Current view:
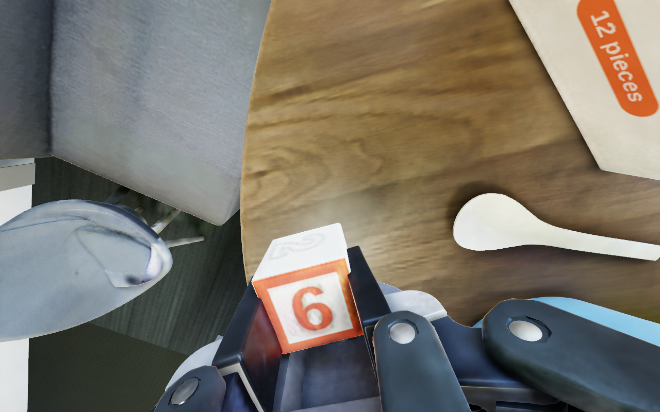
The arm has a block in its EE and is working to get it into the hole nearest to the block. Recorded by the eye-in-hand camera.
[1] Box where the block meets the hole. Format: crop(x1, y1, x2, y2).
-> crop(200, 182, 430, 412)
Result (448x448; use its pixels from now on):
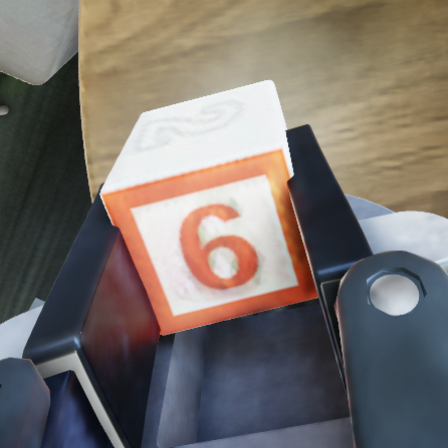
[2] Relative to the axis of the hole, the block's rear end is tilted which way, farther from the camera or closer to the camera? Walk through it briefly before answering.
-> Leading end at (242, 255)
20 mm back along its center line: (215, 169)
If it were straight, that would be at (217, 173)
The difference has a component of 4.1 px farther from the camera
At about 2.96 px/mm, that's 4.1 / 2.96 = 1.4 mm
Its rear end leans asin(1.4 / 20) = 4° that way, so its leading end points closer to the camera
Answer: Farther
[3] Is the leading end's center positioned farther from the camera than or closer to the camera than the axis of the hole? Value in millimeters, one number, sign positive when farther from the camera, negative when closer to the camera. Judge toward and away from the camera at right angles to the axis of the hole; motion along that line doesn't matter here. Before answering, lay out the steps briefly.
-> Leading end at (242, 255), hole at (264, 323)
Gap along the axis ≈ 5.3 mm
Pushed straight in, it lands at (249, 275)
Its miss has a component of 49.9 px farther from the camera
Scale that way ≈ 4.3 px/mm
Offset = 49.9 / 4.3 = 11.6 mm
Answer: +11.6
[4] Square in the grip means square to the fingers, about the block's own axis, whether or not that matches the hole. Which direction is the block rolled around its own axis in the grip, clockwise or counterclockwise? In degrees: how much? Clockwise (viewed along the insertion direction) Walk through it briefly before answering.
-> Across its leading end, its midline runs from (171, 272) to (315, 238)
Square in the fingers, that would run from (171, 275) to (314, 236)
So it's rolled about 3° clockwise
Answer: Clockwise, 3°
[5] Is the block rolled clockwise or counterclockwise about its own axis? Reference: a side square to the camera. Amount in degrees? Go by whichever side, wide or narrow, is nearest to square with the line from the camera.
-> Clockwise, 13°
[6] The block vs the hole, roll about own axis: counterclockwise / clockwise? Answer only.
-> Counterclockwise
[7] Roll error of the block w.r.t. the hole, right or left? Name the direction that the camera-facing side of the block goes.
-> Right
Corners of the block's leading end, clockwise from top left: (181, 223), (305, 193), (329, 300), (158, 339)
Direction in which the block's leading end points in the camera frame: [0.26, 0.93, 0.26]
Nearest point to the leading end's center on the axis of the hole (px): (257, 301)
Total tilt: 4°
